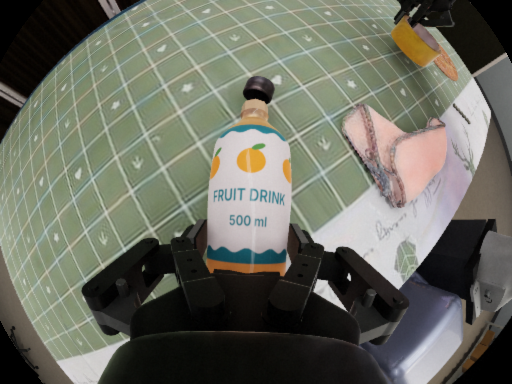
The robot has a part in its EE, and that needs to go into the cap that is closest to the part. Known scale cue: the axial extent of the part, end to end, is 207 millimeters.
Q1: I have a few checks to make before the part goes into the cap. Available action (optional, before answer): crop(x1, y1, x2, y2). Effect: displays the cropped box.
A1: crop(200, 60, 340, 200)
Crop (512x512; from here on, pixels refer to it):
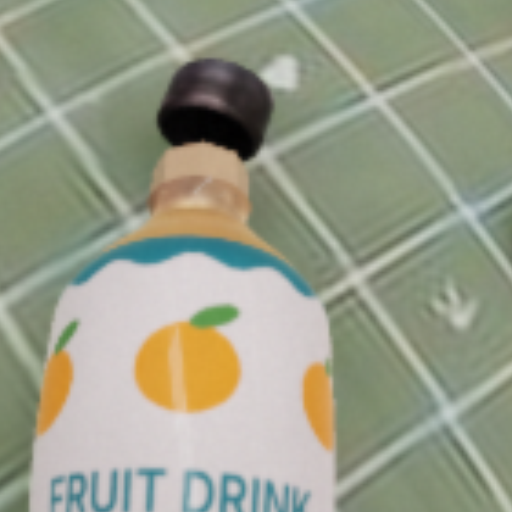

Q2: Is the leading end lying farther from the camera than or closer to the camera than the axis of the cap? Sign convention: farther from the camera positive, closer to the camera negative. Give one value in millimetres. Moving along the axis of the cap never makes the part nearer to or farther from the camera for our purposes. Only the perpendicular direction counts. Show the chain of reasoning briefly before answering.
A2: Leading end at (200, 172), cap at (207, 136)
Gap along the axis ≈ 13.2 mm
Pushed straight in, it lands at (215, 133)
Its miss has a component of 5.5 px closer to the camera
Scale that way ≈ 1.96 px/mm
Offset = 5.5 / 1.96 = 2.8 mm
So: -2.8

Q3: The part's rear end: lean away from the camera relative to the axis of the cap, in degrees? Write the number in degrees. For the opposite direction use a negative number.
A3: -11

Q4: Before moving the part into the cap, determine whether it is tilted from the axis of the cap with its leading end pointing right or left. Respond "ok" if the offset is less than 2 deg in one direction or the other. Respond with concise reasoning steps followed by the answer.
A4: Leading end at (200, 172)
50 mm back along its center line: (190, 341)
If it were straight, that would be at (141, 345)
The difference has a component of 44.0 px right
At about 4.27 px/mm, that's 44.0 / 4.27 = 10.3 mm
Its rear end leans asin(10.3 / 50) = 12° that way, so its leading end points left
So: Left

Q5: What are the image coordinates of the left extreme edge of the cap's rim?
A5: (161, 121)

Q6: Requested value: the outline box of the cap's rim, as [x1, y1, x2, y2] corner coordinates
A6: [161, 107, 254, 163]

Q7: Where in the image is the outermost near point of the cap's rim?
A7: (216, 111)

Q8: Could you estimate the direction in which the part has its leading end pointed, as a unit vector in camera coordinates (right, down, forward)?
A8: [0.05, -0.97, 0.26]

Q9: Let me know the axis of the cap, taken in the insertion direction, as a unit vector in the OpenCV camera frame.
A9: [0.28, -0.95, 0.11]

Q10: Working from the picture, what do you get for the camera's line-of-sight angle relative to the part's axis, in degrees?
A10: 51 deg
